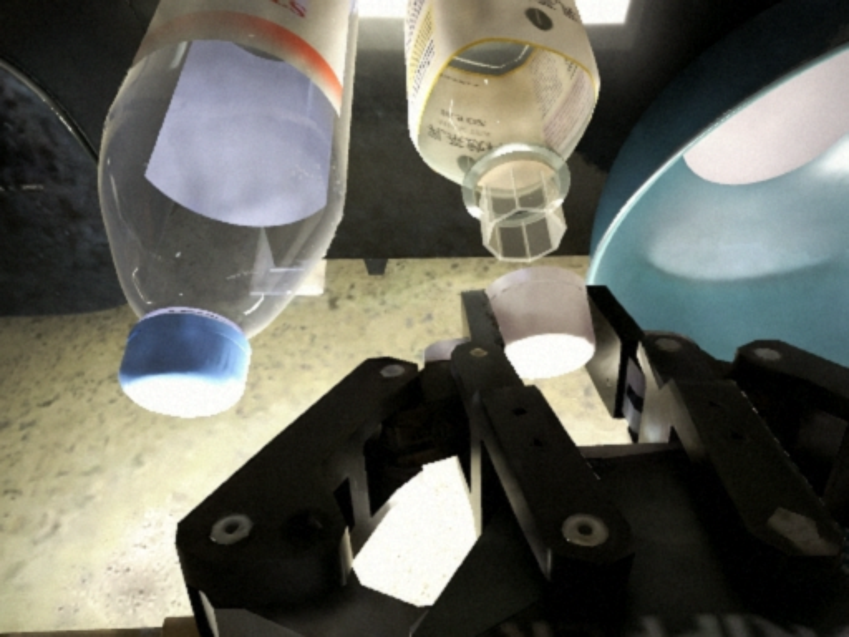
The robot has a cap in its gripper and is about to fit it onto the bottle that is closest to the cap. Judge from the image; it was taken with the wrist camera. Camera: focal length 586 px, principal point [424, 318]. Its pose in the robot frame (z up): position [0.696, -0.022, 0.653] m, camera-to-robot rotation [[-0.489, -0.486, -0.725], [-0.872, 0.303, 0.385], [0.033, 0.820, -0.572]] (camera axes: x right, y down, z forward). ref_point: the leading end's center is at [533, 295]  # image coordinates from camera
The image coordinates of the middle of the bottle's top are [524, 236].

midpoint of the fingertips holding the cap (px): [530, 319]
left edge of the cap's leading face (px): [482, 303]
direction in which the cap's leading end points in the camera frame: [-0.04, -0.86, 0.51]
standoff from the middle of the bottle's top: 15.0 mm
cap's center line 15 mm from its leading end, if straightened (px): [540, 339]
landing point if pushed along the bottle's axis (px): [526, 255]

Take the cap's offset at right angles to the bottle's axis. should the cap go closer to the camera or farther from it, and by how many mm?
closer to the camera, 8.7 mm

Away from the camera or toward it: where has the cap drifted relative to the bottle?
Away from it

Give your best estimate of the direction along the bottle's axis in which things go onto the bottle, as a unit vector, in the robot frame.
[0.00, 0.00, -1.00]

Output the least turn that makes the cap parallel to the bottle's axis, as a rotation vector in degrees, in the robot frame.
[2, 4, 0]

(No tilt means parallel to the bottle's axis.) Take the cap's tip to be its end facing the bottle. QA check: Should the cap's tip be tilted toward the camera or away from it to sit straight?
The tip should be tilted 4° away from the camera.

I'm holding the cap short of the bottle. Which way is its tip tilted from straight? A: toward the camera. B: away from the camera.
A

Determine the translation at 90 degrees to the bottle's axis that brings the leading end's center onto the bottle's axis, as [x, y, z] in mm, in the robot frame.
[8.3, -2.6, 0.0]

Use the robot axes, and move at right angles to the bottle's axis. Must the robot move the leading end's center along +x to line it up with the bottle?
yes
